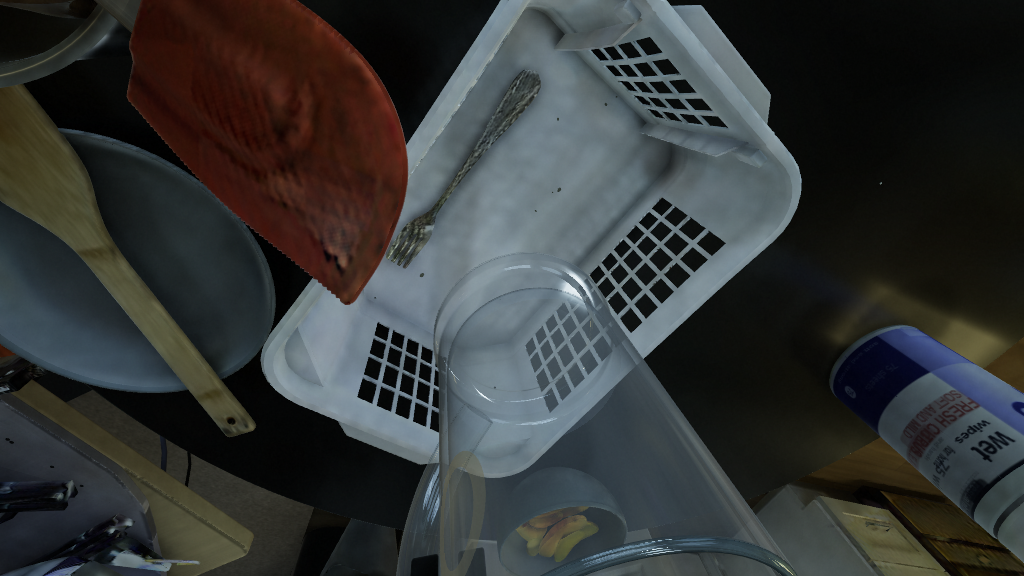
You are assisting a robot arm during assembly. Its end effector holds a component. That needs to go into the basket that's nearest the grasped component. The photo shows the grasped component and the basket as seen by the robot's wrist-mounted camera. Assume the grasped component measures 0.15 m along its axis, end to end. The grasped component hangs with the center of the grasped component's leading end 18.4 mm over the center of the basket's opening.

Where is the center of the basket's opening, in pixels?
(530, 289)
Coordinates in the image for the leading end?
(521, 332)
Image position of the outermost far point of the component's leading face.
(542, 395)
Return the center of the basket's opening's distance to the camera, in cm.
24.3 cm
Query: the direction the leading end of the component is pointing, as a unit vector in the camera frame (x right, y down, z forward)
[-0.15, -0.43, 0.89]
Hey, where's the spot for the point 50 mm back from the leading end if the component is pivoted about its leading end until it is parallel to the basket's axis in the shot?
(540, 398)
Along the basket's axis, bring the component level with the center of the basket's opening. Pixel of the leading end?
(516, 313)
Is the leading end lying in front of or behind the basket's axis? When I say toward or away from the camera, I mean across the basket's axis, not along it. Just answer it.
Behind
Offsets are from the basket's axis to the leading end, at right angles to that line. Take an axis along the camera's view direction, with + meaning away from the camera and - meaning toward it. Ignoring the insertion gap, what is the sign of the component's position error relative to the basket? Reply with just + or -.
+
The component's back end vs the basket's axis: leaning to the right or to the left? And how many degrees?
Right, 2 degrees
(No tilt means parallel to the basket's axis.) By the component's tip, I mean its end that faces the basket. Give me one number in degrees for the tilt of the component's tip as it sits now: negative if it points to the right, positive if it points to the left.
+2°
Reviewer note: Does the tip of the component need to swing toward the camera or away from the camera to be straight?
The tip needs to swing 4° toward the camera.
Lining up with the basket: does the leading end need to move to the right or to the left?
Right
